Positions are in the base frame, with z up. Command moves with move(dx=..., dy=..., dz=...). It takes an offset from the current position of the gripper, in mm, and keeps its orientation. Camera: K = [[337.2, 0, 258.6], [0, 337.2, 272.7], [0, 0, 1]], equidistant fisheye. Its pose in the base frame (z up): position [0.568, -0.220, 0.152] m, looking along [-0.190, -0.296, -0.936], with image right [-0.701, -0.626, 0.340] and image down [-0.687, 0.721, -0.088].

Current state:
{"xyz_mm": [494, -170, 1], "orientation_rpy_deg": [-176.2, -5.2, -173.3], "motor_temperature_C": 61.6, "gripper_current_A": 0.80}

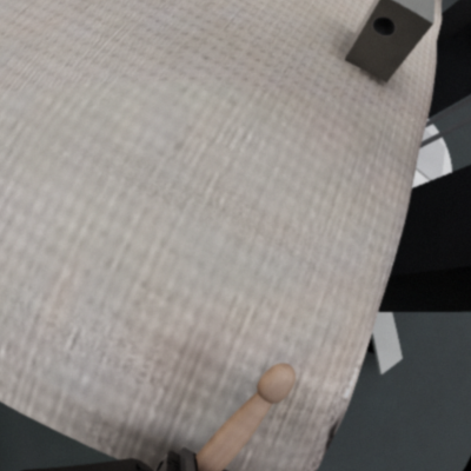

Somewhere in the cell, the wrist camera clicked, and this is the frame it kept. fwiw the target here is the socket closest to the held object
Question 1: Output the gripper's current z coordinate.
1 mm
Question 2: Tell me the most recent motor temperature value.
61.6 C
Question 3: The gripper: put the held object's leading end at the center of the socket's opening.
move(dx=88, dy=-220, dz=3)
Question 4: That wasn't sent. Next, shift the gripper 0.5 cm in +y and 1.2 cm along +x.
move(dx=12, dy=5, dz=0)
